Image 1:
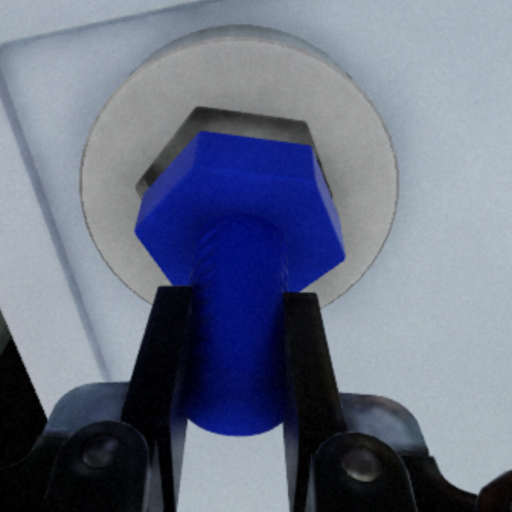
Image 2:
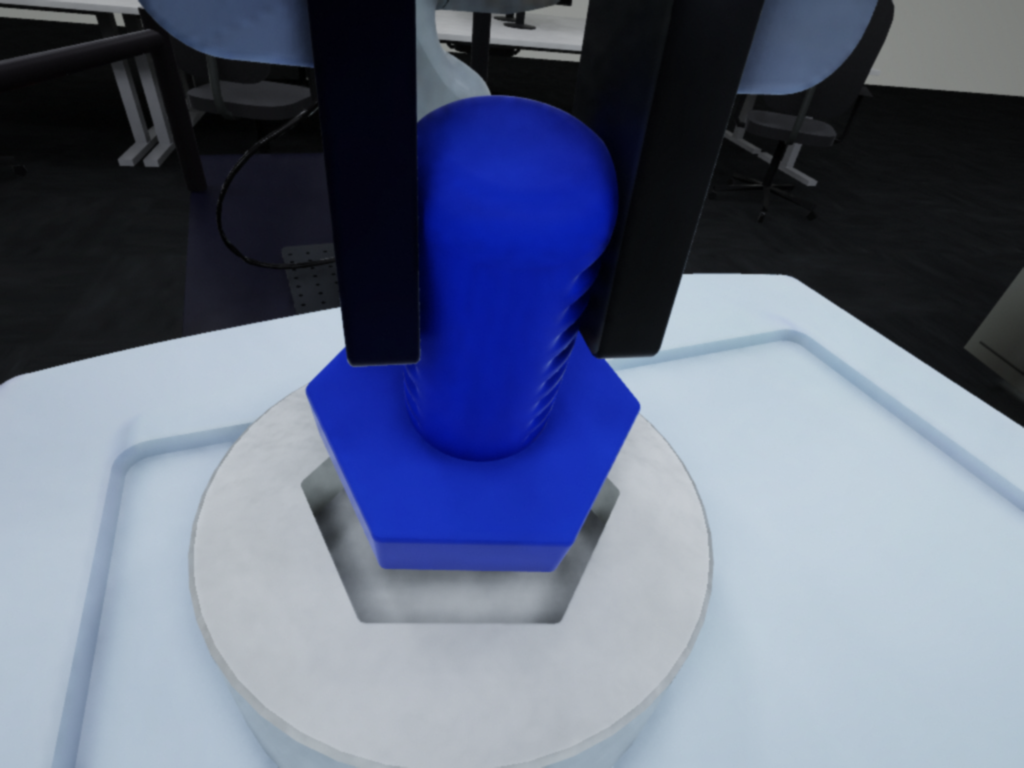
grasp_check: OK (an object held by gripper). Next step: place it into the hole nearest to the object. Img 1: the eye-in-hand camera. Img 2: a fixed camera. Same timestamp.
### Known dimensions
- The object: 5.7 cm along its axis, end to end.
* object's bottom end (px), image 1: (241, 207)
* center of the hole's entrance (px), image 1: (237, 201)
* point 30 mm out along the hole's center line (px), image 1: (235, 255)
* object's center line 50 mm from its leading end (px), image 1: (234, 383)
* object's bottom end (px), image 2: (472, 439)
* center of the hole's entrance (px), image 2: (464, 487)
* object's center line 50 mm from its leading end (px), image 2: (503, 203)
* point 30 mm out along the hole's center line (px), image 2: (473, 353)
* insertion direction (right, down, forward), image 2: [-0.10, 0.78, 0.62]
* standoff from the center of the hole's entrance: 10 mm
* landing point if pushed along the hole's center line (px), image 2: (470, 475)
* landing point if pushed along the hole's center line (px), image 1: (241, 192)
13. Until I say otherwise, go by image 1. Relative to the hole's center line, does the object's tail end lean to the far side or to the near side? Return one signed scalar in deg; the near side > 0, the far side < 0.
-17.1
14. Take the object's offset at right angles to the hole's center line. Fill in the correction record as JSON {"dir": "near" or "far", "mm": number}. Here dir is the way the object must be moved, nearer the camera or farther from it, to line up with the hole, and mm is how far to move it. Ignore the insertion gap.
{"dir": "far", "mm": 3}
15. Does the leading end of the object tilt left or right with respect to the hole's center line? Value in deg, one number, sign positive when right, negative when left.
+1.5
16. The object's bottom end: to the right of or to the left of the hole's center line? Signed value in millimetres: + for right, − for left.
+1
